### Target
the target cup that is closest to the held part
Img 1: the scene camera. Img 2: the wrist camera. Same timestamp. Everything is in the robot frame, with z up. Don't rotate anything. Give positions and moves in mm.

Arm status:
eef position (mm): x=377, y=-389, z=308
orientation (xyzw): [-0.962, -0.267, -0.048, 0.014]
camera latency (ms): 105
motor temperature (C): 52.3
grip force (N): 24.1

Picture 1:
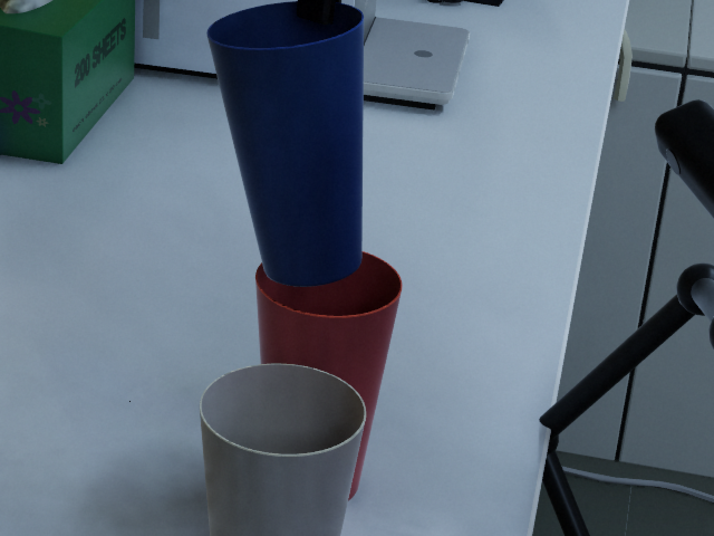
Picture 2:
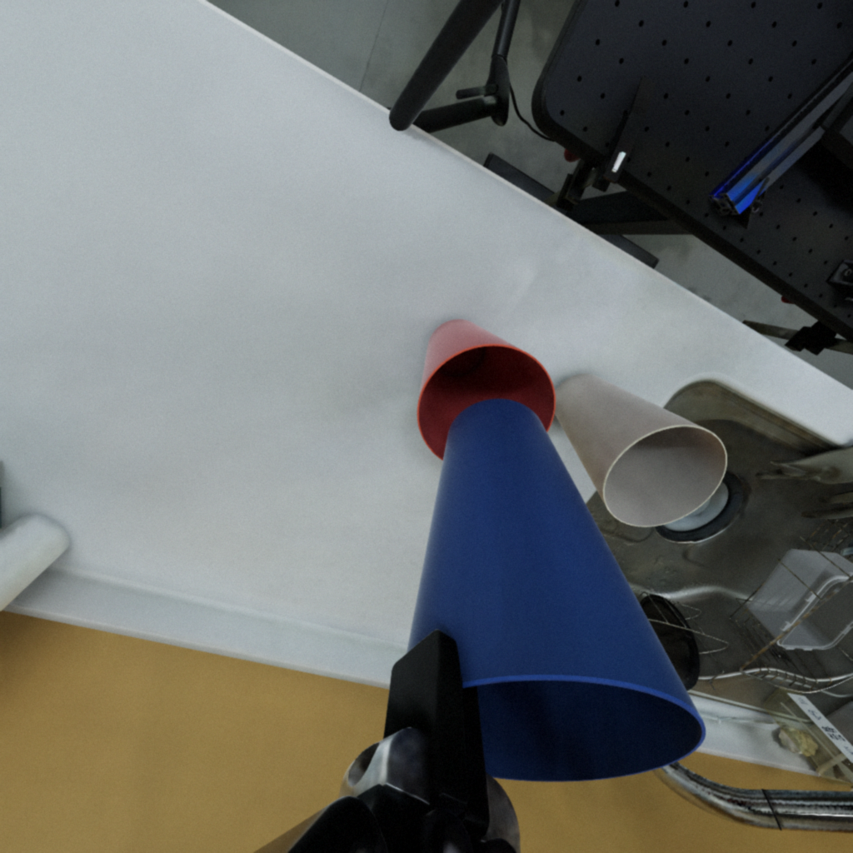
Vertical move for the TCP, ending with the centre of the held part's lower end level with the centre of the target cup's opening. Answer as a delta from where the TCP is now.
x=0, y=0, z=-12
